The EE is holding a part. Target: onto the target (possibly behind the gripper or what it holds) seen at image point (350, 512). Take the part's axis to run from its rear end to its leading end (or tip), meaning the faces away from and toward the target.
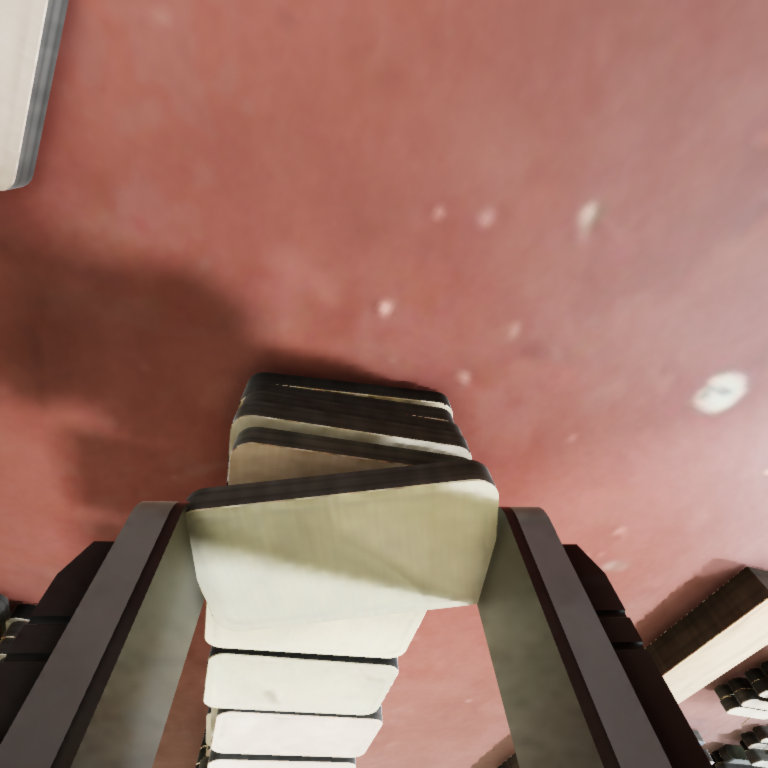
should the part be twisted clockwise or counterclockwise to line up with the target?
clockwise
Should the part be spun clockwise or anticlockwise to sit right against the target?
clockwise
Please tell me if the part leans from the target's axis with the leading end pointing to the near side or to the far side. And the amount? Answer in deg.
far side, 4 degrees
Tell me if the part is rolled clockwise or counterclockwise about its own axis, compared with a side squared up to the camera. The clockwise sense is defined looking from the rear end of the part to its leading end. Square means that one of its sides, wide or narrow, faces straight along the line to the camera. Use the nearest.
counterclockwise
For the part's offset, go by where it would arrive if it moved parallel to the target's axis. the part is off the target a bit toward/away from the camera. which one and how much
toward, 7 mm
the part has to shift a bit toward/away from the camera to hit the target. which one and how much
away, 7 mm
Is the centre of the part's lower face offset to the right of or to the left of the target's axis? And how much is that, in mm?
0 mm
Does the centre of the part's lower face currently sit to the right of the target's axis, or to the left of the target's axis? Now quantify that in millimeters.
0 mm
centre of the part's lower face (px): (347, 539)
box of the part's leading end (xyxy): [178, 455, 490, 608]
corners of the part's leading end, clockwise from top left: (178, 489), (490, 455), (485, 579), (227, 608)
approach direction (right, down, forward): [-0.06, -0.53, 0.85]
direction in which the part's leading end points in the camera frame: [-0.07, -0.47, 0.88]
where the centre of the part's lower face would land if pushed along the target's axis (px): (348, 487)
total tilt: 4 degrees
